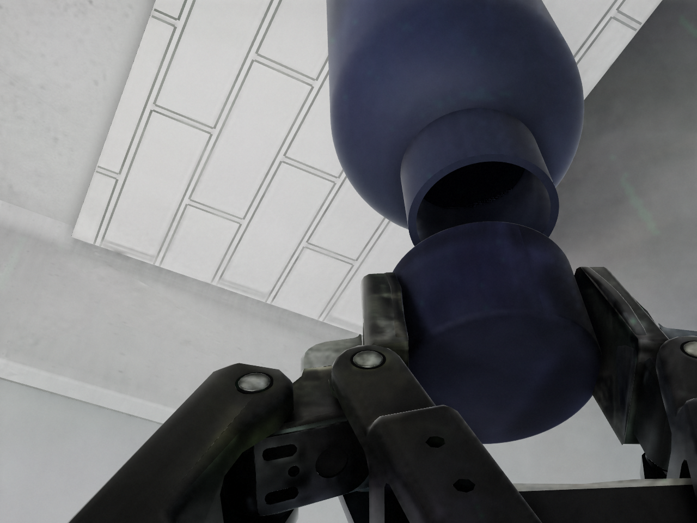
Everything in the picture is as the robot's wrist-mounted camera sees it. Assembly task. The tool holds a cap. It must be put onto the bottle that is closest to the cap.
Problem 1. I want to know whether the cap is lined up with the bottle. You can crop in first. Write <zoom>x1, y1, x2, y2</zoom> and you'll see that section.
<zoom>290, 90, 650, 450</zoom>
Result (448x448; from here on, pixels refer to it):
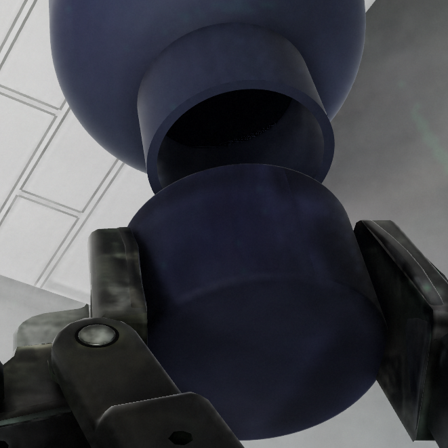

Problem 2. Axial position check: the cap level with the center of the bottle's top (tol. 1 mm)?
No

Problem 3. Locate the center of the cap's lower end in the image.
[233, 250]

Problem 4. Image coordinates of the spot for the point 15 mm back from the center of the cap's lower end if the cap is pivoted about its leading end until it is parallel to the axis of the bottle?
[247, 309]

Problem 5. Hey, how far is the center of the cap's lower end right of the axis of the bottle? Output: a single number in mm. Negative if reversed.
-5.5

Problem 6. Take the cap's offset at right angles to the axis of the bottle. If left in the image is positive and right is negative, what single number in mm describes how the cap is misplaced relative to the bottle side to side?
+5.5 mm

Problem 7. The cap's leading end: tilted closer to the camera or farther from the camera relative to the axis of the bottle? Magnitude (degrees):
1 deg closer

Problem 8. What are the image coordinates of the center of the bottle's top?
[240, 159]

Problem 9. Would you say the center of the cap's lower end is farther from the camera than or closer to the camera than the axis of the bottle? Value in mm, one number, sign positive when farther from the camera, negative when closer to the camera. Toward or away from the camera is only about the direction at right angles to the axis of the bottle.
+5.1

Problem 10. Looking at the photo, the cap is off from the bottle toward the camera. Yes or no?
No

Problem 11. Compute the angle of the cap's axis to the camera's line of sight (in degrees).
45

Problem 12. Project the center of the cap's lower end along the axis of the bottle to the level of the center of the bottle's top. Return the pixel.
[217, 186]

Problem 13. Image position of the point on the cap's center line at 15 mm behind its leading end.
[246, 311]

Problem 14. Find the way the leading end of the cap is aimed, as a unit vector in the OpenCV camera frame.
[-0.02, -0.67, 0.75]

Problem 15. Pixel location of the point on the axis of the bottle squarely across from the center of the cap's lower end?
[257, 223]

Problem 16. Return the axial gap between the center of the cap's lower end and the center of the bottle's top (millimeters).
18.9

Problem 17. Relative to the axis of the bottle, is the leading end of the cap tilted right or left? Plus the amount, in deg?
1 deg right
